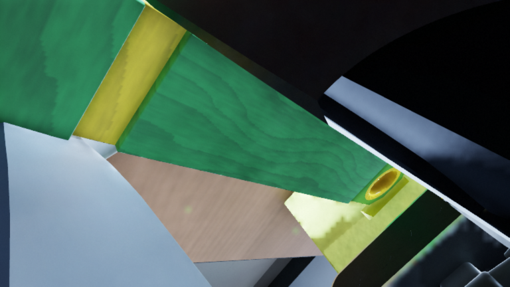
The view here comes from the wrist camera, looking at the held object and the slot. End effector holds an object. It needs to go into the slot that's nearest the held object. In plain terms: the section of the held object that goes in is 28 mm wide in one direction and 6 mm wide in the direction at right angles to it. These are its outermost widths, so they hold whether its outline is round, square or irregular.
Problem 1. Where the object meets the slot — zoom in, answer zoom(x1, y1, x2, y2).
zoom(240, 70, 420, 250)
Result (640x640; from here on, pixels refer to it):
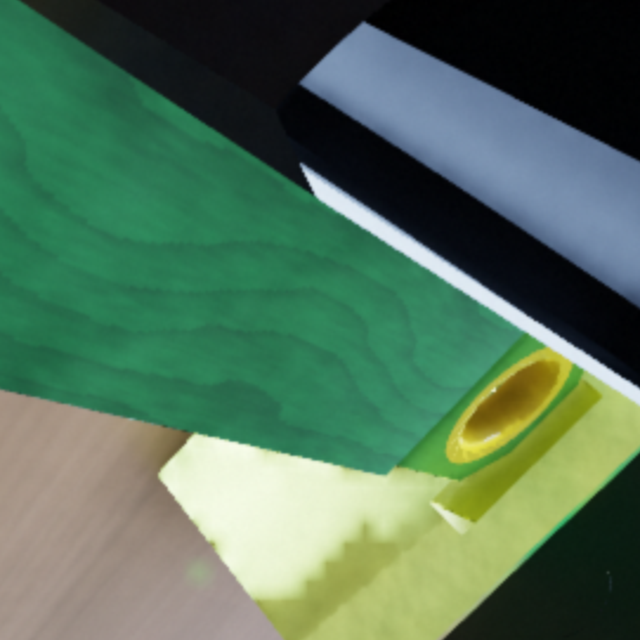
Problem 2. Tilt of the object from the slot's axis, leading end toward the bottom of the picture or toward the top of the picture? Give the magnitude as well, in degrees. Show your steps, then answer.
Leading end at (528, 405)
50 mm back along its center line: (380, 343)
If it were straight, that would be at (396, 307)
The difference has a component of 30.5 px toward the bottom of the picture
At about 8.26 px/mm, that's 30.5 / 8.26 = 3.7 mm
Its rear end leans asin(3.7 / 50) = 4° that way, so its leading end points toward the top of the picture
=> up, 4°
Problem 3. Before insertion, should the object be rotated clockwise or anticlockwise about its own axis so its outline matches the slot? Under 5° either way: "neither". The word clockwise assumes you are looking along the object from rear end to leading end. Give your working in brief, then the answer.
Across its leading end, its midline runs from (488, 446) to (570, 363)
Matched to the slot, that would run from (489, 447) to (569, 362)
So it's rolled about 2° clockwise
=> neither
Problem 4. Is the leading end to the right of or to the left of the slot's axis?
right
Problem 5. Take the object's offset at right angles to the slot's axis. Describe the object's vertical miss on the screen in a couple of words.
Too far up
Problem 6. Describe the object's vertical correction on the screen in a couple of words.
Move it down
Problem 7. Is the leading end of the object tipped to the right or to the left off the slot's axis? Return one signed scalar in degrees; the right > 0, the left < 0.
3
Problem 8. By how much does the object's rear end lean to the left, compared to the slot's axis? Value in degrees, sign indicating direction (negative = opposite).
3
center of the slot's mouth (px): (514, 450)
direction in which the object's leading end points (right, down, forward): [0.64, 0.23, 0.73]
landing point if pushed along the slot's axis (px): (535, 410)
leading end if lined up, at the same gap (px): (506, 446)
